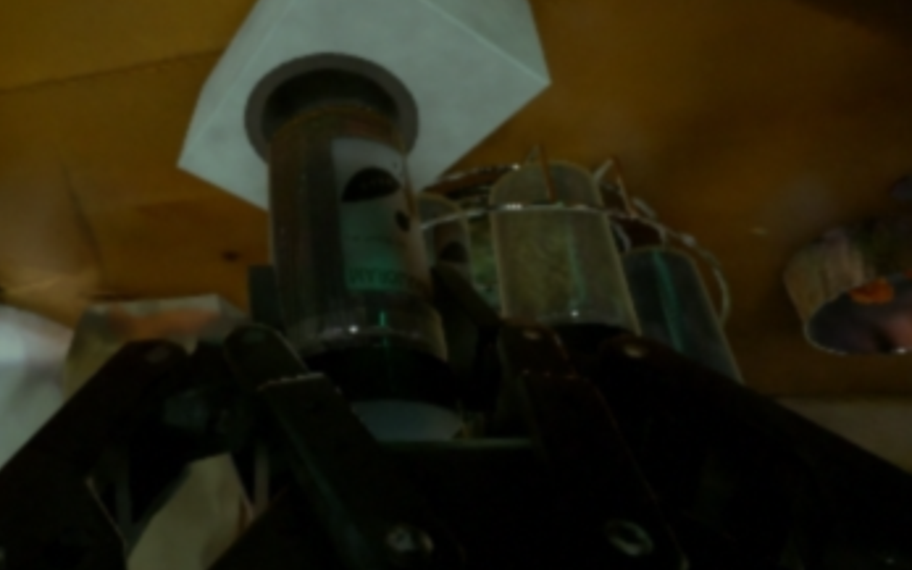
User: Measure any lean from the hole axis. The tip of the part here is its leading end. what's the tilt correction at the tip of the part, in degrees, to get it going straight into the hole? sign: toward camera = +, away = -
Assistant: -4.3°
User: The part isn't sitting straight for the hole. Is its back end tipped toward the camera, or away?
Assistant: Away
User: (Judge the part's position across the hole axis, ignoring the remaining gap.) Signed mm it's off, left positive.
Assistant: -2.2 mm
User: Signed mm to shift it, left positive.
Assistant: 2.2 mm
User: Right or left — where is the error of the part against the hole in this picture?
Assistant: Right
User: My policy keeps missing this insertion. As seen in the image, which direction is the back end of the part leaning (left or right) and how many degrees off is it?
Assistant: Right, 8.5 degrees
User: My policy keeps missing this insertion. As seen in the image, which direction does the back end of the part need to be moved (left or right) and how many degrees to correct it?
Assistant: Left, 8.5 degrees
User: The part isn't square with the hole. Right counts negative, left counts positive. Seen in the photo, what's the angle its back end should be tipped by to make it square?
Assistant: 8.5°
